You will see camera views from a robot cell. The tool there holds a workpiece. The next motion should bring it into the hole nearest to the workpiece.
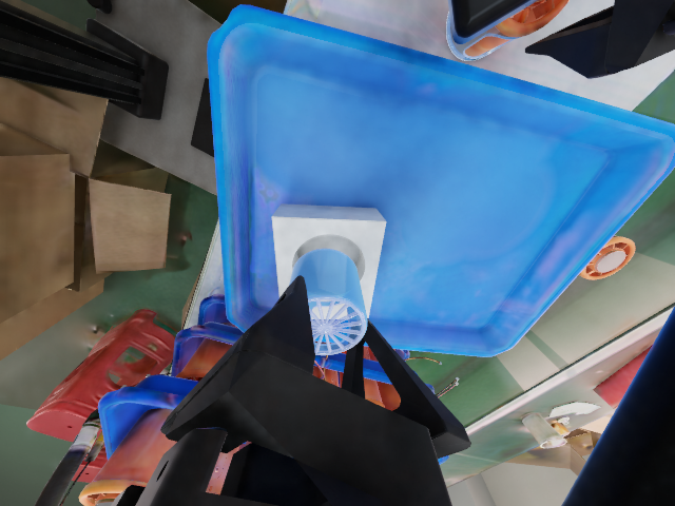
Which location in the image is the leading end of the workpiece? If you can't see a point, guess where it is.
(325, 277)
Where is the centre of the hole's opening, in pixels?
(329, 267)
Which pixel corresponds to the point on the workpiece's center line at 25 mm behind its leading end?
(324, 297)
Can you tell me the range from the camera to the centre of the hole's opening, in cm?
17.1 cm
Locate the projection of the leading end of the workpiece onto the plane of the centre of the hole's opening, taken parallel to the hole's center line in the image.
(325, 276)
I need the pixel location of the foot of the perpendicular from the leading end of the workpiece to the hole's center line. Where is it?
(329, 269)
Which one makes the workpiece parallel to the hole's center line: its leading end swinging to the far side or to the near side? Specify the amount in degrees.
0.3° to the far side
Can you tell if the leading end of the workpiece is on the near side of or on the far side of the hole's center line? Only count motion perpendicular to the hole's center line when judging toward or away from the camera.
Far side
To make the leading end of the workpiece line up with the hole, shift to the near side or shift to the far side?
Near side
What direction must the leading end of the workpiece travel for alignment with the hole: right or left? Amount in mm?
3 mm right
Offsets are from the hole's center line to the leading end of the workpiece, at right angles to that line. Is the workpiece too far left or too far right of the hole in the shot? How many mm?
Left, 3 mm
